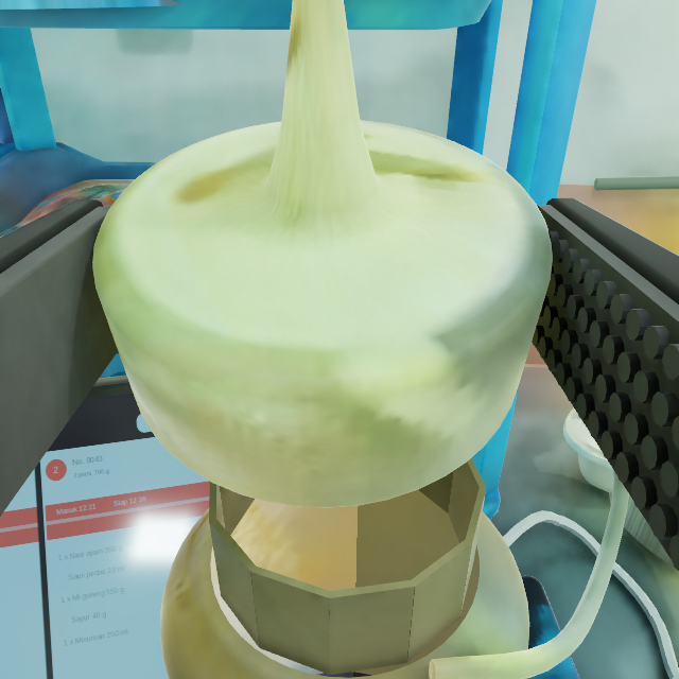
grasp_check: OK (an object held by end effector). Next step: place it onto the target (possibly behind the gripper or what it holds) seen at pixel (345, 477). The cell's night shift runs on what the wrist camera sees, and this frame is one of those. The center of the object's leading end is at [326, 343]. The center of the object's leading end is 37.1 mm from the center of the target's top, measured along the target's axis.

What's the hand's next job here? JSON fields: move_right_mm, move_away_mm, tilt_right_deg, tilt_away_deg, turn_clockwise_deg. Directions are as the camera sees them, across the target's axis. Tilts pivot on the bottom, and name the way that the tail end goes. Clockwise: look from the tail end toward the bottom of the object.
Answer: {"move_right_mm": 3.6, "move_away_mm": 5.8, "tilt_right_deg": 0, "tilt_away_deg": 13, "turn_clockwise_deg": 0}
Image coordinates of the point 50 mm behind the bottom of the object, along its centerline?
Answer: [319, 36]
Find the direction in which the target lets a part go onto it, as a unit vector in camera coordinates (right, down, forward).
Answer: [0.00, 0.85, 0.53]
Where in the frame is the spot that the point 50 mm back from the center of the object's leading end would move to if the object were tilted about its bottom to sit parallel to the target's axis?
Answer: [322, 15]
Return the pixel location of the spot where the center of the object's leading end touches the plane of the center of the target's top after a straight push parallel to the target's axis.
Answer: [328, 497]
